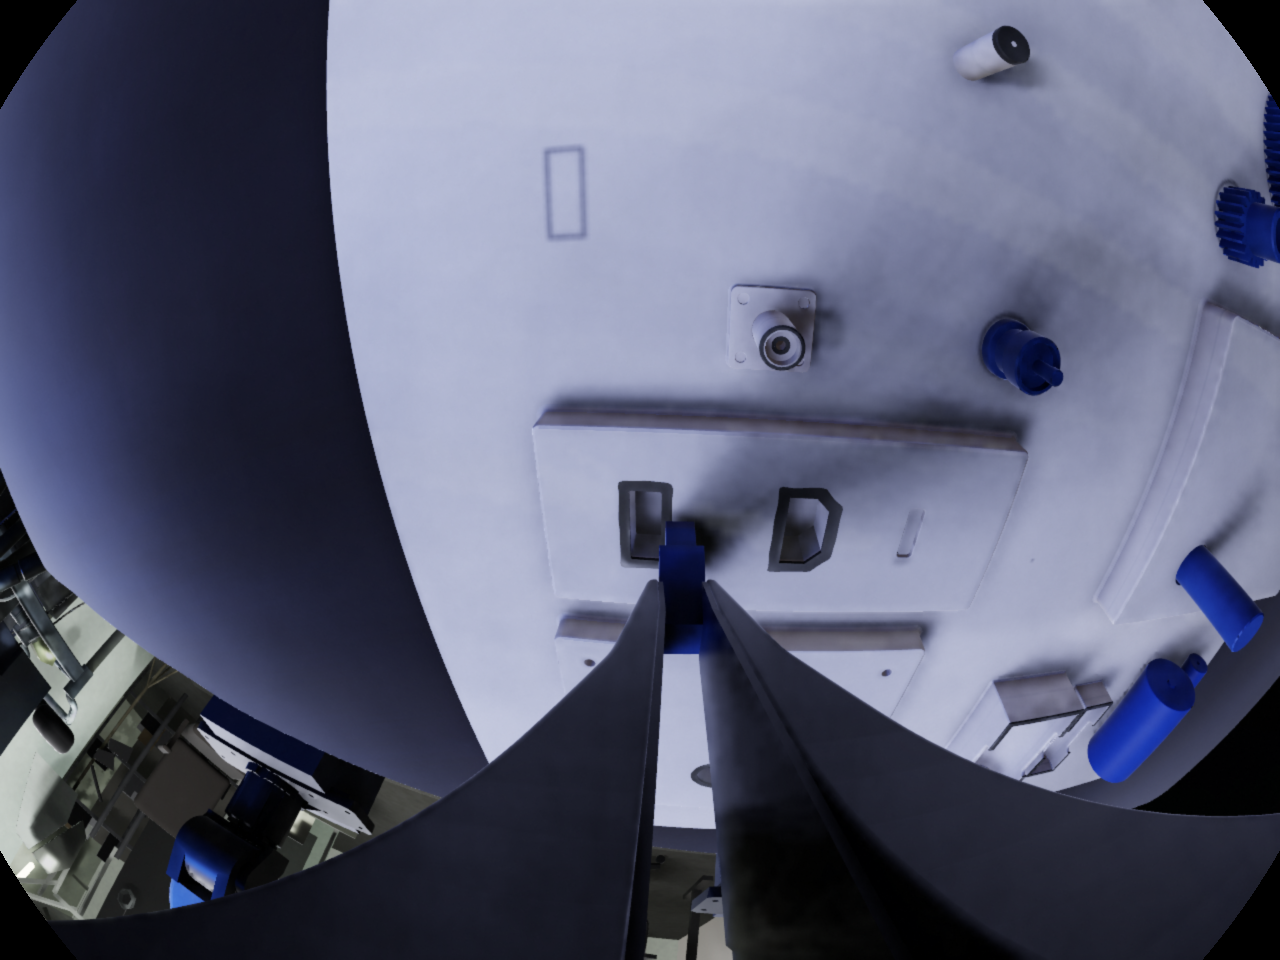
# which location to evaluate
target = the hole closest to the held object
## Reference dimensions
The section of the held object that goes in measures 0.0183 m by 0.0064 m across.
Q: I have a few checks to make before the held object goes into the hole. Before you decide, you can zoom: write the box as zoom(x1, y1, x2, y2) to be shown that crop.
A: zoom(570, 470, 830, 730)
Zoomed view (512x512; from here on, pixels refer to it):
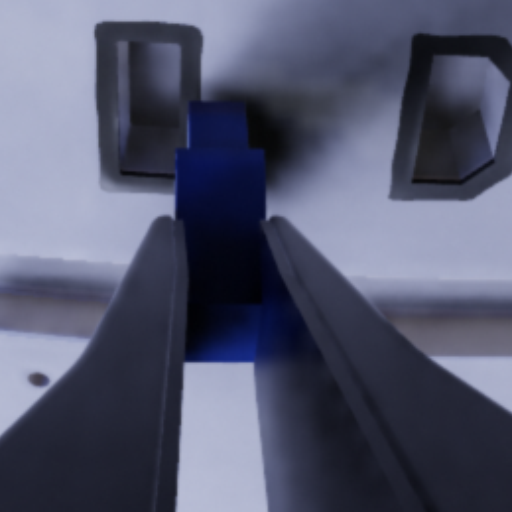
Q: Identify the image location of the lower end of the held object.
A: (214, 161)
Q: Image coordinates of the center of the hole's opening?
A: (148, 113)
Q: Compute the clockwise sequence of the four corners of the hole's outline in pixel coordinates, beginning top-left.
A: (115, 40), (181, 43), (179, 179), (118, 175)
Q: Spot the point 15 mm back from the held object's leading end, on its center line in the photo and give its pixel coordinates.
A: (217, 253)
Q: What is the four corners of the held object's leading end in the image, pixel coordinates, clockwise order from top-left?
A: (188, 101), (245, 101), (236, 215), (185, 214)
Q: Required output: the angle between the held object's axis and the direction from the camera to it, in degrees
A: 42
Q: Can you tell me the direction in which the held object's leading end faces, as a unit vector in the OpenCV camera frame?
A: [0.03, -0.56, 0.83]
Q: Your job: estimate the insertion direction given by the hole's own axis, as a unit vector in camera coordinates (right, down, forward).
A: [0.12, -0.49, 0.86]
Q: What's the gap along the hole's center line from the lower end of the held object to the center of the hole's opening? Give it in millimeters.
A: 1 mm
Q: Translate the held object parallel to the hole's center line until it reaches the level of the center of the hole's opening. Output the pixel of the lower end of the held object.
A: (214, 155)
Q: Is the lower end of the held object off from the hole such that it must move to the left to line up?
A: yes
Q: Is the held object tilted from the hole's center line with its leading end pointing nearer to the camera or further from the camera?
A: nearer
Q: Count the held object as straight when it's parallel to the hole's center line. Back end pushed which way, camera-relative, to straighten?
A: Toward the camera.
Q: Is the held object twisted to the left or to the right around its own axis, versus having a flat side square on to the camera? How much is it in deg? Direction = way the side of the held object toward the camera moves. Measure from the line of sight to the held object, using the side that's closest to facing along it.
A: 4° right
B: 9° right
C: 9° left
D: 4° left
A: A
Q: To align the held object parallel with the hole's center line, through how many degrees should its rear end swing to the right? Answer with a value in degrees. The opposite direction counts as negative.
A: -5
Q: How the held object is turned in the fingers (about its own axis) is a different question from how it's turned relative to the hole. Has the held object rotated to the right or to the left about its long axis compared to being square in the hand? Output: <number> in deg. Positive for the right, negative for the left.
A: 0
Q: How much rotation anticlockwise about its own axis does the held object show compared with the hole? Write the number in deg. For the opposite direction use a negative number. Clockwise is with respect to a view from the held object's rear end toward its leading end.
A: 0
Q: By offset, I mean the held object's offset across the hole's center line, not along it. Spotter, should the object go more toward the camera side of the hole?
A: Yes
